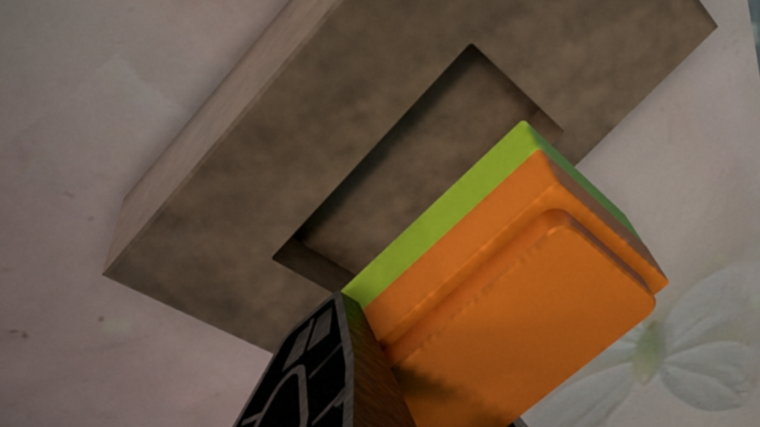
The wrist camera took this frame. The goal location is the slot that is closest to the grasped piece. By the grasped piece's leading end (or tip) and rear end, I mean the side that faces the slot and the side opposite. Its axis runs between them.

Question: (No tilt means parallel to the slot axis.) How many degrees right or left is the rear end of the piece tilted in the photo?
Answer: 5° left.
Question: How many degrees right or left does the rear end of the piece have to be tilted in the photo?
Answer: 5° right.
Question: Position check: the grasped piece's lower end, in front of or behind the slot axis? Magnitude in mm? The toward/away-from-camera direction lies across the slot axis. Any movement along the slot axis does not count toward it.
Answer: Behind, 2 mm
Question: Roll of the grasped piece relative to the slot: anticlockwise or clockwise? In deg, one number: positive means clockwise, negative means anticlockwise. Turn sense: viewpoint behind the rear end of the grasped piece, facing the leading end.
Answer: 0
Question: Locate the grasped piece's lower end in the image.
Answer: (453, 281)
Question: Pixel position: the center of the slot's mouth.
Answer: (419, 194)
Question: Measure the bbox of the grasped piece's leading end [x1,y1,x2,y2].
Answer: [281, 118, 627, 407]
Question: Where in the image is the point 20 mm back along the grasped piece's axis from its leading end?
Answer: (473, 357)
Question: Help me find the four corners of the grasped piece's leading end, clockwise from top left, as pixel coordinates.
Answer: (281, 345), (523, 118), (627, 216), (400, 407)
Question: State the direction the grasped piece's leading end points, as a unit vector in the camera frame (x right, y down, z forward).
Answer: [-0.19, -0.55, 0.81]
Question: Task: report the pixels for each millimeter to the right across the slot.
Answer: 4.5
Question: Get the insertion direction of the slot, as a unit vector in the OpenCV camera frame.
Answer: [-0.28, -0.53, 0.80]
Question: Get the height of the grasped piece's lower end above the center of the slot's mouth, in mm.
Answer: 29 mm
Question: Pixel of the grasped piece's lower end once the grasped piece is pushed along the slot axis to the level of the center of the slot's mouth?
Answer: (421, 203)
